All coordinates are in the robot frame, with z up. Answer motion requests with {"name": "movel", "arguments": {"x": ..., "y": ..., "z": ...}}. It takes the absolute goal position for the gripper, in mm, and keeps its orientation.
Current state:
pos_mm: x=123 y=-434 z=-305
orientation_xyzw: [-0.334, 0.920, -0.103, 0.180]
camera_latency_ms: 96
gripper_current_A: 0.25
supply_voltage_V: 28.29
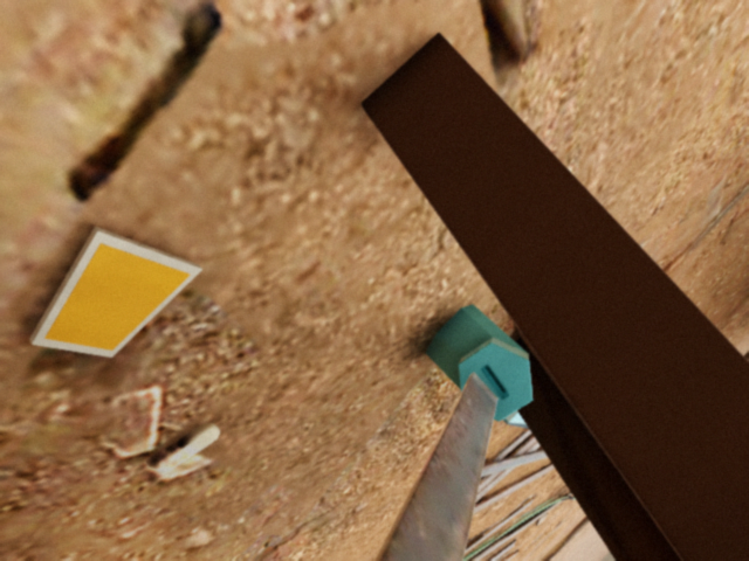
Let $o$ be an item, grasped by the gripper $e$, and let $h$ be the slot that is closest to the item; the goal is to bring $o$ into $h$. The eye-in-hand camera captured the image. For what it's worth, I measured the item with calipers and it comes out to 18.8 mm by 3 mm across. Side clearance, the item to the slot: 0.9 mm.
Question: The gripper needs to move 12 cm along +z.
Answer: {"name": "movel", "arguments": {"x": 123, "y": -434, "z": -185}}

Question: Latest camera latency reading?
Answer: 96 ms
